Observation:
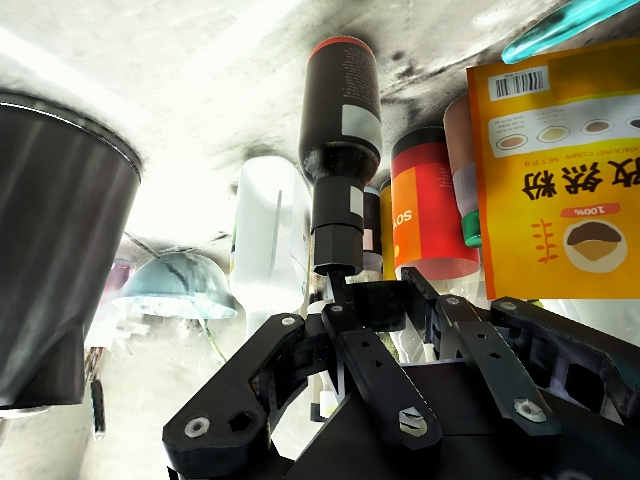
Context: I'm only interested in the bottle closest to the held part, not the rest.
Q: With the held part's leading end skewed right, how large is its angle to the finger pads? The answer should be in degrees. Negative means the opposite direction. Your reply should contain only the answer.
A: -1
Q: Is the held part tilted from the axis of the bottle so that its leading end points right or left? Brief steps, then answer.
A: Leading end at (369, 282)
20 mm back along its center line: (373, 322)
If it were straight, that would be at (371, 321)
The difference has a component of 3.3 px right
At about 1.99 px/mm, that's 3.3 / 1.99 = 1.7 mm
Its back end leans asin(1.7 / 20) = 5° that way, so its leading end points left
Answer: left
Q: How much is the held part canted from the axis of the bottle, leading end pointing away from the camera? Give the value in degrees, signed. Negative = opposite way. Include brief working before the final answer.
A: If it were straight, the held part would be seen about 75° from end-on
It's seen about 88° from end-on
Its back end leans 88 - 75 = 13° farther from the camera, so its leading end points closer to the camera
Answer: -13
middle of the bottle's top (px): (336, 270)
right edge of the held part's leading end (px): (402, 280)
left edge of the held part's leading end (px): (337, 285)
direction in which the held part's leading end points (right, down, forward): [-0.08, -0.98, 0.18]
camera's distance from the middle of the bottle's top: 17.7 cm
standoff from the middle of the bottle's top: 6.3 mm
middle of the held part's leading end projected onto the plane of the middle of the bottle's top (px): (369, 271)
